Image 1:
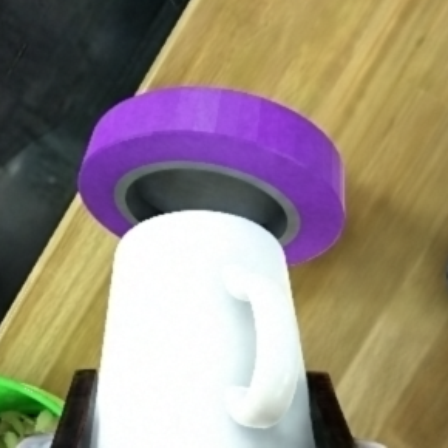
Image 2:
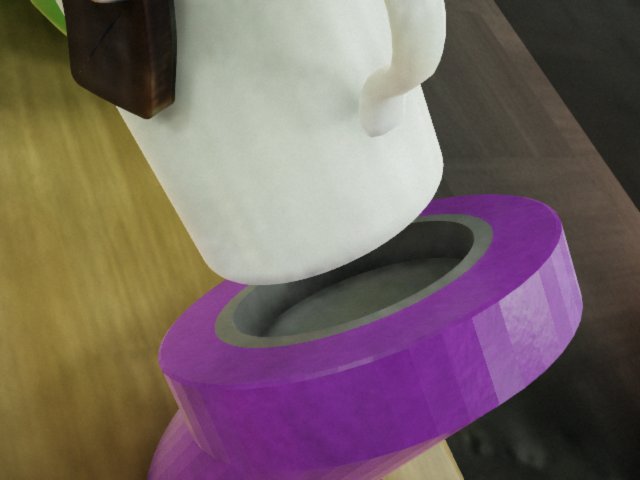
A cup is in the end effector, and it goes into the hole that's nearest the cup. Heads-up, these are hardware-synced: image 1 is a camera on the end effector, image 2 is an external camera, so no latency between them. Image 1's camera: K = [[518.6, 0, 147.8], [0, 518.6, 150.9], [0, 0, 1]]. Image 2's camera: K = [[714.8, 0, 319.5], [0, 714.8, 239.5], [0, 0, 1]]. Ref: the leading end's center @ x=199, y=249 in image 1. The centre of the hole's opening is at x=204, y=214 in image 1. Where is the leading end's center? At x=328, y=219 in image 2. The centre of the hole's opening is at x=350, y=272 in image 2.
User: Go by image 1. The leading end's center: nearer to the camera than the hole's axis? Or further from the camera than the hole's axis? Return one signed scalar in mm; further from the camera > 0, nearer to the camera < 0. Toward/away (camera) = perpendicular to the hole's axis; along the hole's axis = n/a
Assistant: 0.9

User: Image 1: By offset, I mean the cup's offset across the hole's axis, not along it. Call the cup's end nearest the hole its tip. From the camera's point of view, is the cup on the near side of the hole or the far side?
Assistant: The far side.

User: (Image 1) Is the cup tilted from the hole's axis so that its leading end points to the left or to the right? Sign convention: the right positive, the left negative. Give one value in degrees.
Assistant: -10

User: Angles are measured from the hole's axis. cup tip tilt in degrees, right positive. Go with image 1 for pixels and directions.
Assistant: -10

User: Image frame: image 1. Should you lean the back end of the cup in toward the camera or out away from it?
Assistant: away
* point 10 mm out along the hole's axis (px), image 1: x=200, y=235
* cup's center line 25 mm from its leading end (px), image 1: x=200, y=308
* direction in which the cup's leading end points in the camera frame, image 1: [0.04, -0.75, 0.66]
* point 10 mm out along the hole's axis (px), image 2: x=338, y=239
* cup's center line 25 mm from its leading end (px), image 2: x=292, y=135
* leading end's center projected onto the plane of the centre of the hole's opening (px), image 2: x=348, y=273
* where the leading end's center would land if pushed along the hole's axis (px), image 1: x=204, y=215

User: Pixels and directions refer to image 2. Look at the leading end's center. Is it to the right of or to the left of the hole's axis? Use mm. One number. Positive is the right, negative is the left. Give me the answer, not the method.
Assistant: -0.7

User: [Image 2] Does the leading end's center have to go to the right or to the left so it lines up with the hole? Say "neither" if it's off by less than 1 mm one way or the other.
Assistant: neither

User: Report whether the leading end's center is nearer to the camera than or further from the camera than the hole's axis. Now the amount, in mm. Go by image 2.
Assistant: further, 0.6 mm
